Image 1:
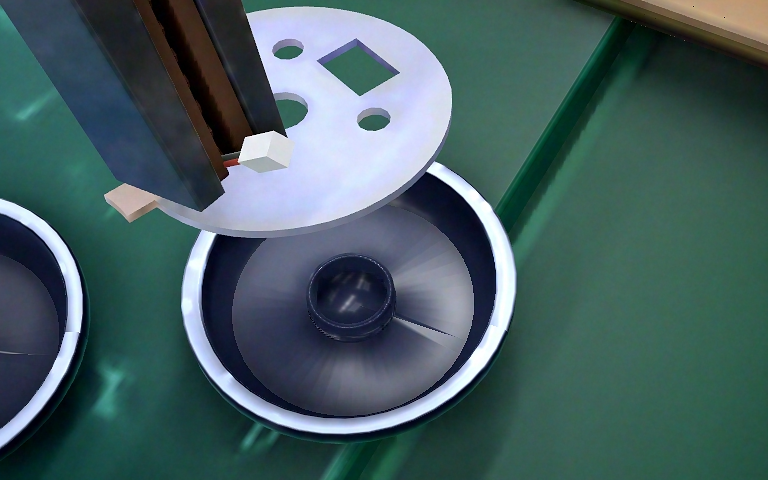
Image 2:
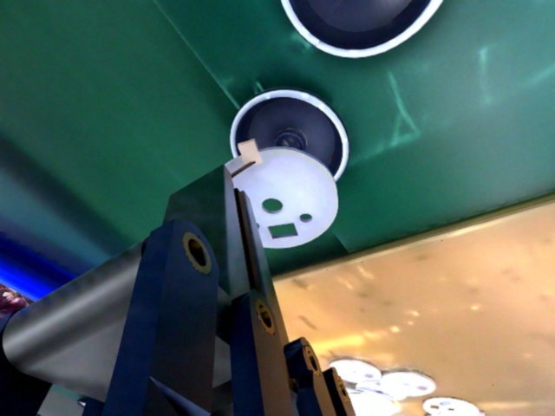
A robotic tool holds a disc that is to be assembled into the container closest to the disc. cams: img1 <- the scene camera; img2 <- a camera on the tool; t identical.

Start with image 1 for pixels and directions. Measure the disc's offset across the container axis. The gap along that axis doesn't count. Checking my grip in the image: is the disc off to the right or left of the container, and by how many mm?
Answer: Left, 6.3 mm
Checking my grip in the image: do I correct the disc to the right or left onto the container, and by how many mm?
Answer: Right, 6.3 mm
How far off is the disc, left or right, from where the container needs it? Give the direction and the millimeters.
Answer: 6.3 mm left
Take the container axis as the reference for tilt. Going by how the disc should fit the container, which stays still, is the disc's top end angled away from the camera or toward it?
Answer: The top end is angled 9 degrees away from the camera.
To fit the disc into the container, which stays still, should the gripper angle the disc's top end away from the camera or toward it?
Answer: Angle the top end 9 degrees toward the camera.
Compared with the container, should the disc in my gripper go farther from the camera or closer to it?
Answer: It should go closer to the camera.
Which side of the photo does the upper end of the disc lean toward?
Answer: The right.
